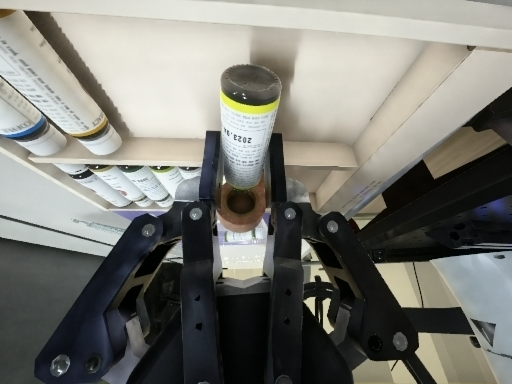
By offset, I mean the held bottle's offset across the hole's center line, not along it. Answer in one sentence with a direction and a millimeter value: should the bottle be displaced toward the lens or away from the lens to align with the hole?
It should be displaced 4 mm away from the lens.
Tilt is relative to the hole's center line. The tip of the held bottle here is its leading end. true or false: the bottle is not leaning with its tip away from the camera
true
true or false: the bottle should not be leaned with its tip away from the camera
false
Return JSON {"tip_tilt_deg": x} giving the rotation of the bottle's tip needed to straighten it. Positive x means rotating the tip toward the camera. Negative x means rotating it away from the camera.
{"tip_tilt_deg": -4}
